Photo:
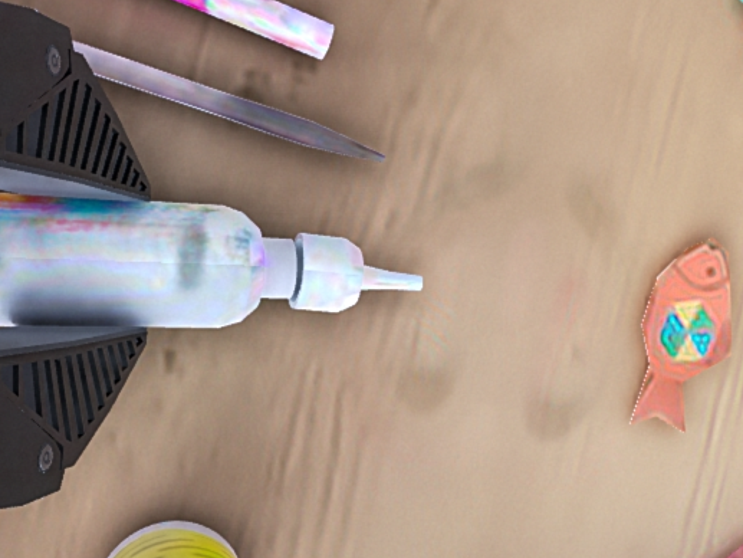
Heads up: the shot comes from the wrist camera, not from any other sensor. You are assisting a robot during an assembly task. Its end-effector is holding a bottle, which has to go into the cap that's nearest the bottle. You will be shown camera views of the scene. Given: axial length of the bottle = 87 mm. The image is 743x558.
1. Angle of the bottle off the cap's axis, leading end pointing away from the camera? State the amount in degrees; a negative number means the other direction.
1

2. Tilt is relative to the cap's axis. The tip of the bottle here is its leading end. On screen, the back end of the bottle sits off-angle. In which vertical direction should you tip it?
Up

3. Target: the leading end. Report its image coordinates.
x=289, y=268

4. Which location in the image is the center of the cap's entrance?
x=296, y=270

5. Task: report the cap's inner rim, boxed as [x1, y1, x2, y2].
[288, 238, 303, 302]

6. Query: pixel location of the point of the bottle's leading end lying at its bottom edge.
x=288, y=298

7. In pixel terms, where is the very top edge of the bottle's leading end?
x=290, y=239

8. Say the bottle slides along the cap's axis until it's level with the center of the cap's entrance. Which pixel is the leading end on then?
x=296, y=269
